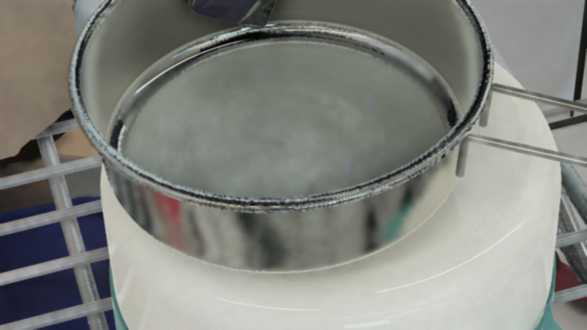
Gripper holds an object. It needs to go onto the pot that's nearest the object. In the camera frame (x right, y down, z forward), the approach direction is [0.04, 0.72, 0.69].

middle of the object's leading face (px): (285, 146)
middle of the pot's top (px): (324, 140)
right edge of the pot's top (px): (531, 130)
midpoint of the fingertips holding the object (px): (220, 6)
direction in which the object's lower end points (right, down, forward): [0.04, 0.72, 0.69]
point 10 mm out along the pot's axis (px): (323, 111)
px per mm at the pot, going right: 3.9
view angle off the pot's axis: 47 degrees
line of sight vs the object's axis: 47 degrees
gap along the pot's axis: 11.6 mm
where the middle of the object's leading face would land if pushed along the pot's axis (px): (287, 180)

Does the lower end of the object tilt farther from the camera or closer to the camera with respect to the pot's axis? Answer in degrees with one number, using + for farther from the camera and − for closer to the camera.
0

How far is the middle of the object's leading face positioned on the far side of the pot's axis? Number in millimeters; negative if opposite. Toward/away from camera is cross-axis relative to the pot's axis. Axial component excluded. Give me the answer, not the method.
-14.1
